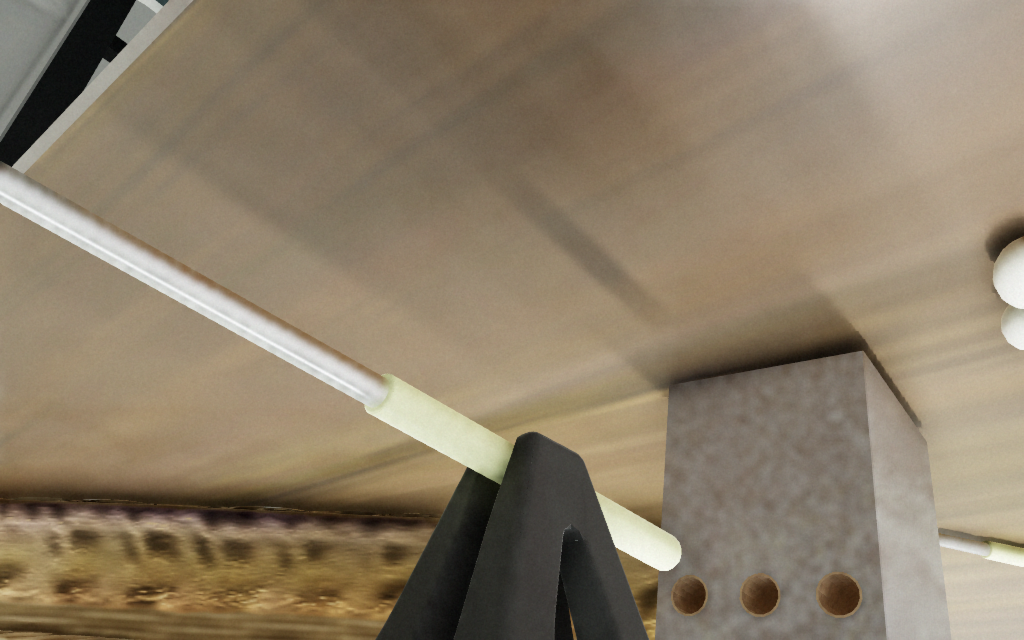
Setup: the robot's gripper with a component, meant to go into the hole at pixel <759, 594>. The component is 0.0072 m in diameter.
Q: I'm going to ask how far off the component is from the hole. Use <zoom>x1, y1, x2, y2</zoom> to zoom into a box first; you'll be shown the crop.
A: <zoom>550, 370, 820, 640</zoom>
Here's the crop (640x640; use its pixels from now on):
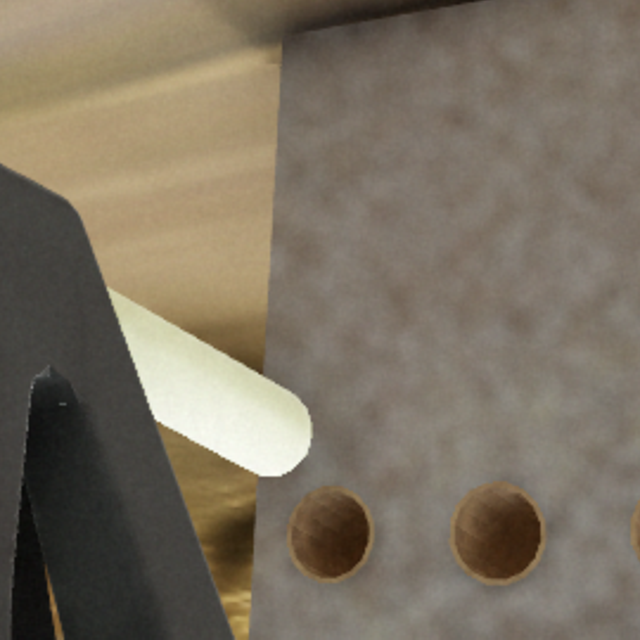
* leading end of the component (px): [285, 439]
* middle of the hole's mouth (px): [496, 532]
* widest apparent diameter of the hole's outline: 93 px
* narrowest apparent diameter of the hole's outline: 86 px
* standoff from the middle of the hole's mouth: 21.0 mm
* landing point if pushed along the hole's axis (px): [393, 507]

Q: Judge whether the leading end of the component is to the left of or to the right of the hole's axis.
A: left

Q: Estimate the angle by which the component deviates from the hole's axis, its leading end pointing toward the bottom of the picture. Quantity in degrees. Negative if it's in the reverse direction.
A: -0.2

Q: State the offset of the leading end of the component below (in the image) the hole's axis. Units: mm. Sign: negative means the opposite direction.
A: -4.2
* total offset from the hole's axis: 10.0 mm
